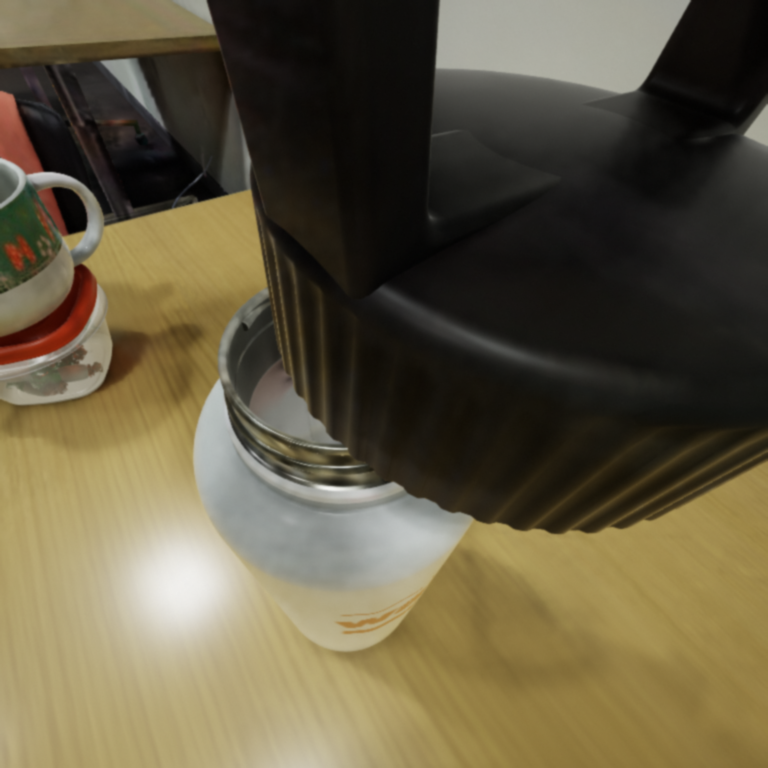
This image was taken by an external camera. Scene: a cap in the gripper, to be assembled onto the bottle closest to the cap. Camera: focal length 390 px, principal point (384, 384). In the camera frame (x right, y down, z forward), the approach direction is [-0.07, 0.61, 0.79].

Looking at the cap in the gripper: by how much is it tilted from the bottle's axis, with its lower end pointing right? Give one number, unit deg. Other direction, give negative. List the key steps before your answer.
Lower end at (497, 315)
30 mm back along its center line: (595, 81)
If it were straight, that would be at (589, 82)
The difference has a component of 6.6 px right
At about 10.45 px/mm, that's 6.6 / 10.45 = 0.6 mm
Its top leans asin(0.6 / 30) = 1° that way, so its lower end points left
Answer: -1

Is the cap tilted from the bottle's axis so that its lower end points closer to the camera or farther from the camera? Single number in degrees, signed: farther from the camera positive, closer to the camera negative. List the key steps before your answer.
If it were straight, the cap would be seen about 51° from end-on
It's seen about 52° from end-on
Its top leans 52 - 51 = 1° farther from the camera, so its lower end points closer to the camera
Answer: -1

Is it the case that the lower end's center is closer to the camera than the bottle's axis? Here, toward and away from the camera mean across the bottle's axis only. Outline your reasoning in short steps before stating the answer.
Lower end at (497, 315), bottle at (345, 342)
Gap along the axis ≈ 26.9 mm
Pushed straight on, it lands at (460, 411)
Its miss has a component of 50.7 px closer to the camera
Scale that way ≈ 3.43 px/mm
Offset = 50.7 / 3.43 = 14.8 mm
Answer: yes
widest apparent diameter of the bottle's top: 252 px
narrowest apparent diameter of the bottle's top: 184 px
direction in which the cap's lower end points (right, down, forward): [-0.09, 0.62, 0.78]
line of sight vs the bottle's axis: 44 degrees
